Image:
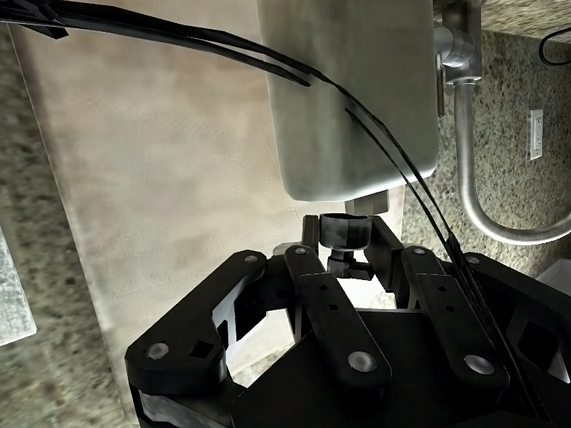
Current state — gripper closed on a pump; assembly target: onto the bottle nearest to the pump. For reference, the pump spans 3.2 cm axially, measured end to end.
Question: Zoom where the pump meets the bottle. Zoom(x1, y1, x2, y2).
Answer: zoom(300, 150, 460, 310)
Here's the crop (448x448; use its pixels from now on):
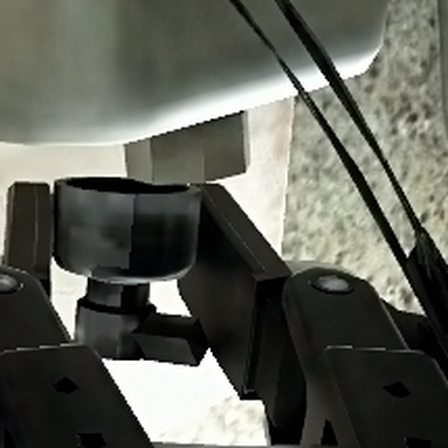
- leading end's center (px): (126, 182)
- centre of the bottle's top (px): (188, 169)
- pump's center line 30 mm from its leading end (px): (112, 346)
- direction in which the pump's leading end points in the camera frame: [0.05, -0.99, -0.15]
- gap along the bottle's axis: 3.6 mm
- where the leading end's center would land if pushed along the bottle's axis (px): (124, 162)
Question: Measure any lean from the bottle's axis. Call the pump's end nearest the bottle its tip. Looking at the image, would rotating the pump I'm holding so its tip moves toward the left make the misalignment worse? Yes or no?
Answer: No
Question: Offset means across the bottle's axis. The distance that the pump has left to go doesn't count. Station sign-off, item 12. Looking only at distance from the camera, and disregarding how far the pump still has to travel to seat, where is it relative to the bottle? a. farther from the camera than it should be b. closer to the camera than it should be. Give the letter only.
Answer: a
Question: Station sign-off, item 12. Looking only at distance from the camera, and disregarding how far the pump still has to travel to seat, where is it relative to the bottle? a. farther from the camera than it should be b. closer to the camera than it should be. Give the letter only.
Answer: a
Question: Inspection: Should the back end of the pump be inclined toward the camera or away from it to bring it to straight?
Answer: The back end should be inclined 5.3° away from the camera.
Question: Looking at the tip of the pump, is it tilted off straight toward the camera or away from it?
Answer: Away
